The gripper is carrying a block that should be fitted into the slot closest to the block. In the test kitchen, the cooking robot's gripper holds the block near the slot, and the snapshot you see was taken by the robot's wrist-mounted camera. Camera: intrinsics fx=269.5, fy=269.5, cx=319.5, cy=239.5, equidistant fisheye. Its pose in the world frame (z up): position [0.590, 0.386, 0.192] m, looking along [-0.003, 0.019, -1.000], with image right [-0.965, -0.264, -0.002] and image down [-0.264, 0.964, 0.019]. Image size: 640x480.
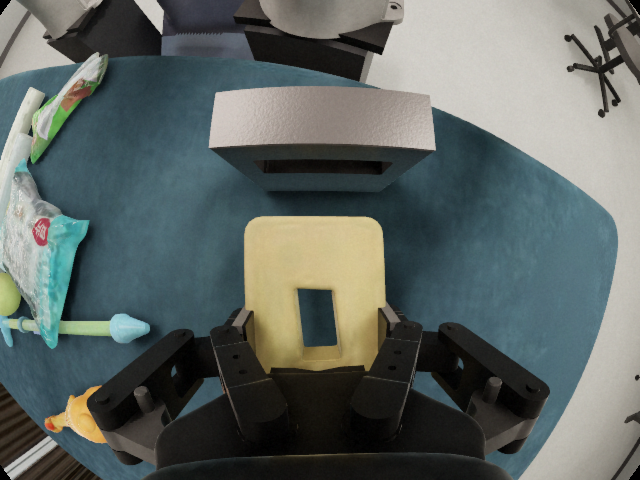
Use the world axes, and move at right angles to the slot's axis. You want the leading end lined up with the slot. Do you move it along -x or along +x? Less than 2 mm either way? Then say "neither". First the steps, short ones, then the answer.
Move right ≈ 4.8 mm, along [-0.97, -0.25, -0.01]
Move farther from the camera ≈ -2.6 mm, along [0.01, 0.00, -1.00]
x: 4.8 × -0.97 + -2.6 × 0.01 = -4.7 mm
Answer: -x
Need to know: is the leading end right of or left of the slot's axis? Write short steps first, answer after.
Leading end at (313, 220), slot at (323, 167)
Gap along the axis ≈ 30.0 mm
Pushed straight in, it lands at (314, 168)
Its miss has a component of 8.6 px left
Scale that way ≈ 1.78 px/mm
Offset = 8.6 / 1.78 = 4.8 mm
Answer: left
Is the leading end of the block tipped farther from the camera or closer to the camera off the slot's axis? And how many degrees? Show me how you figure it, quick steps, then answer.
Leading end at (313, 220)
50 mm back along its center line: (313, 311)
If it were straight, that would be at (312, 308)
The difference has a component of 3.0 px closer to the camera
At about 0.49 px/mm, that's 3.0 / 0.49 = 6.1 mm
Its rear end leans asin(6.1 / 50) = 7° that way, so its leading end points farther from the camera
Answer: 7 degrees farther
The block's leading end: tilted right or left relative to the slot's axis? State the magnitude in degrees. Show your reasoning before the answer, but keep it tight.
Leading end at (313, 220)
50 mm back along its center line: (313, 311)
If it were straight, that would be at (312, 308)
The difference has a component of 0.7 px right
At about 1.79 px/mm, that's 0.7 / 1.79 = 0.4 mm
Its rear end leans asin(0.4 / 50) = 0° that way
Answer: 0 degrees
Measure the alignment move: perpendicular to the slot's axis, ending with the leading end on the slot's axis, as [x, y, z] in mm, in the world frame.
[-4.7, -1.2, 2.5]
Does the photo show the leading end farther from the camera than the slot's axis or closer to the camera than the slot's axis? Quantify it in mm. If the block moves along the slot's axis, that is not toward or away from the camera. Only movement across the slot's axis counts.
Can't tell exactly from this view: probably between 1.0 mm closer and 9.0 mm farther. I'd look again from closer, or from another side.
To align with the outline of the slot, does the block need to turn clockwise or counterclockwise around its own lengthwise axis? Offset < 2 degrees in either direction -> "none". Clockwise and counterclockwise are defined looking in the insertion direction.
none
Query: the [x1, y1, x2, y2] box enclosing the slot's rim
[252, 160, 394, 174]
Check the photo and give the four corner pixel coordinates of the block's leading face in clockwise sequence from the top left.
(252, 215), (375, 216), (364, 225), (262, 224)
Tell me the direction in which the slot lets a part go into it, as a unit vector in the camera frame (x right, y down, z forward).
[0.01, -1.00, -0.02]
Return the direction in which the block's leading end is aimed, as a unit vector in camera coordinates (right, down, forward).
[0.00, -0.99, 0.10]
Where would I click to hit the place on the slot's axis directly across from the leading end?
(322, 220)
